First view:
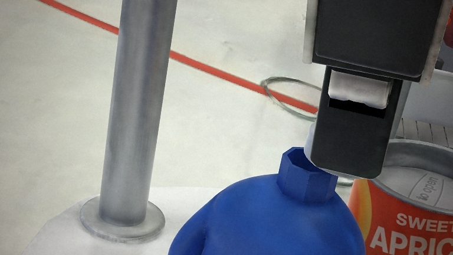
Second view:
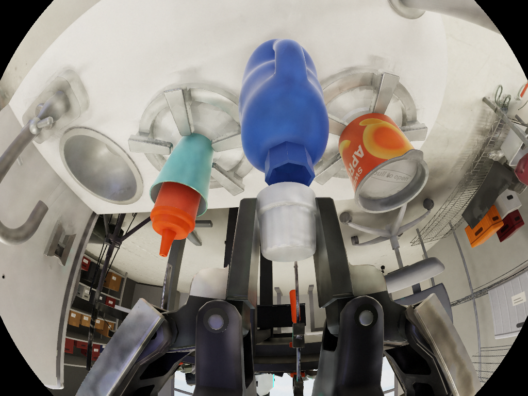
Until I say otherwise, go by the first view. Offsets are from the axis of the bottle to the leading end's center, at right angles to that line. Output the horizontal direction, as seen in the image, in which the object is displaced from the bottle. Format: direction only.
right
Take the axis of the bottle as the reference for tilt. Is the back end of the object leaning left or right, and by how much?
Right, 2°
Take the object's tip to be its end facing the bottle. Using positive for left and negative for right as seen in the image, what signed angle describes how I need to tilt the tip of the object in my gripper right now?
-2°
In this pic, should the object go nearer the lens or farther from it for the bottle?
Farther
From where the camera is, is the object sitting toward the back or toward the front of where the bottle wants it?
front
